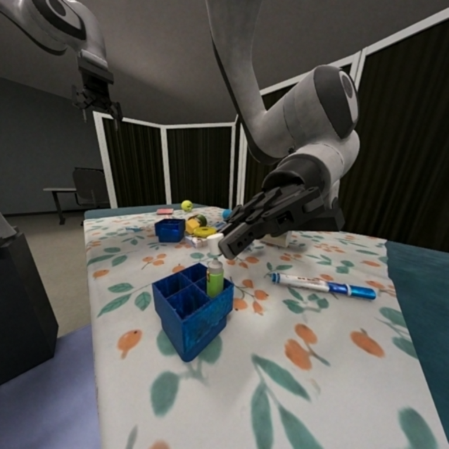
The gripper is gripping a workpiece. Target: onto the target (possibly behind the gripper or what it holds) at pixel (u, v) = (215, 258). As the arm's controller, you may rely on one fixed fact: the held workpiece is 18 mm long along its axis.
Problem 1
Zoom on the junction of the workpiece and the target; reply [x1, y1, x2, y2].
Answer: [160, 190, 260, 290]
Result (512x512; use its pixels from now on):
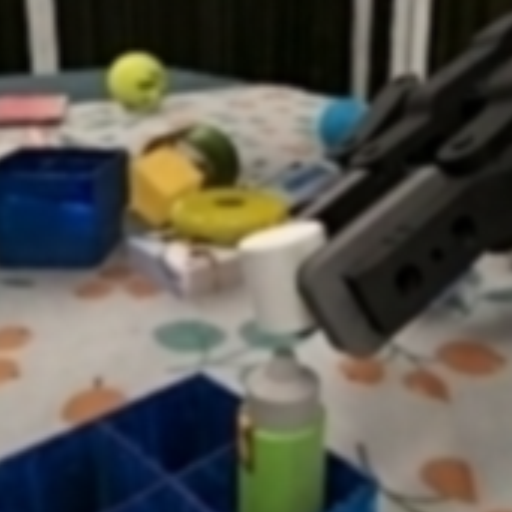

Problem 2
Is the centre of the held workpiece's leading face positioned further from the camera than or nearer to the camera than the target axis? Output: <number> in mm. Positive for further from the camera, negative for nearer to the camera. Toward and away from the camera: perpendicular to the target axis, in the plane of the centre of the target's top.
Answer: 4.8

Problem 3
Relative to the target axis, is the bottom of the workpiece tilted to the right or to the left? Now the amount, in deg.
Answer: right, 14.1°

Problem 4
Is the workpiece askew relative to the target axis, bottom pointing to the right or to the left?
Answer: right

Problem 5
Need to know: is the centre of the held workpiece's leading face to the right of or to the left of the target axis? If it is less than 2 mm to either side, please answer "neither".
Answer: right

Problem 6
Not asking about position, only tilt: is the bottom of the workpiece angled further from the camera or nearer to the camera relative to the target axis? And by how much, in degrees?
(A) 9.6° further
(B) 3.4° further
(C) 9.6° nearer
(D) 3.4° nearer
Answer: C

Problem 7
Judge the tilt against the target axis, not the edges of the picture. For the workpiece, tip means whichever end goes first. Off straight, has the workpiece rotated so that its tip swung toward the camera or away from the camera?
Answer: Toward the camera

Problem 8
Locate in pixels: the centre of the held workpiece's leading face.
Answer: [300, 318]

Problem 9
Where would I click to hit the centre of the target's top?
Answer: [283, 352]

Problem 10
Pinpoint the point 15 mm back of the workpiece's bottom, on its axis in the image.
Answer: [283, 248]

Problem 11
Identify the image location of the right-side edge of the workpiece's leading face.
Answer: [342, 308]

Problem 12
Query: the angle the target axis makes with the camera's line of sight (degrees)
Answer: 60.6°

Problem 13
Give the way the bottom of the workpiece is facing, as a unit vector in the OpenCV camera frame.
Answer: [0.22, 0.97, 0.11]

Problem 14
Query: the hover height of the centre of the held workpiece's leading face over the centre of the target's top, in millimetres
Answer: 5.1 mm

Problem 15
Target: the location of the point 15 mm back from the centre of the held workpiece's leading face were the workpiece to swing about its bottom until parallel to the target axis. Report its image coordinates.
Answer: [301, 250]

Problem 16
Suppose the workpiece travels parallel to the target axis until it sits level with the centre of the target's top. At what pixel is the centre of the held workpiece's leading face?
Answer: [299, 340]

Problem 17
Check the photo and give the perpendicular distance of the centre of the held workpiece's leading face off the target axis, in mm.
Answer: 5.8 mm
